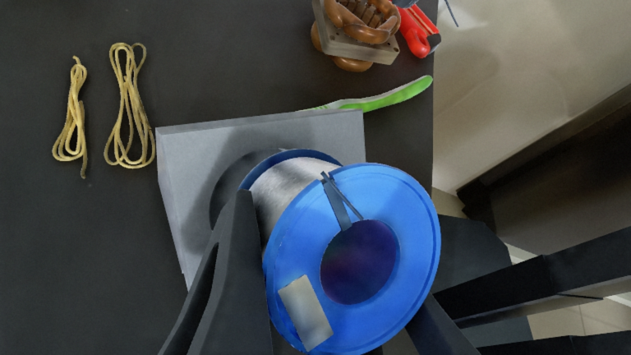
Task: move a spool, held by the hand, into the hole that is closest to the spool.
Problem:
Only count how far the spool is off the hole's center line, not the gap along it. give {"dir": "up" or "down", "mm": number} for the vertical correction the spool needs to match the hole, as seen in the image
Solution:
{"dir": "down", "mm": 3}

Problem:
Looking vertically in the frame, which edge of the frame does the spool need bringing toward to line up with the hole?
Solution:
The bottom edge

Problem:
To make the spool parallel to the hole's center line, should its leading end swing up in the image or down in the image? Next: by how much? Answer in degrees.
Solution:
Down, 1 degree

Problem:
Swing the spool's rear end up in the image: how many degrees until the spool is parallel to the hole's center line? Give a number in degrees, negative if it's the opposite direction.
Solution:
1
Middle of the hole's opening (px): (271, 208)
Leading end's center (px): (298, 217)
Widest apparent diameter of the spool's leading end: 139 px
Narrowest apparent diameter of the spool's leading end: 122 px
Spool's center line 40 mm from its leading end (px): (359, 262)
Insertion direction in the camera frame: [-0.43, -0.17, 0.89]
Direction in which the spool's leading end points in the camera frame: [-0.42, -0.18, 0.89]

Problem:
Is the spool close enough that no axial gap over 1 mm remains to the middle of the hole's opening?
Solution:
No
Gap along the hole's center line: 24 mm
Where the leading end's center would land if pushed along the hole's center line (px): (275, 201)
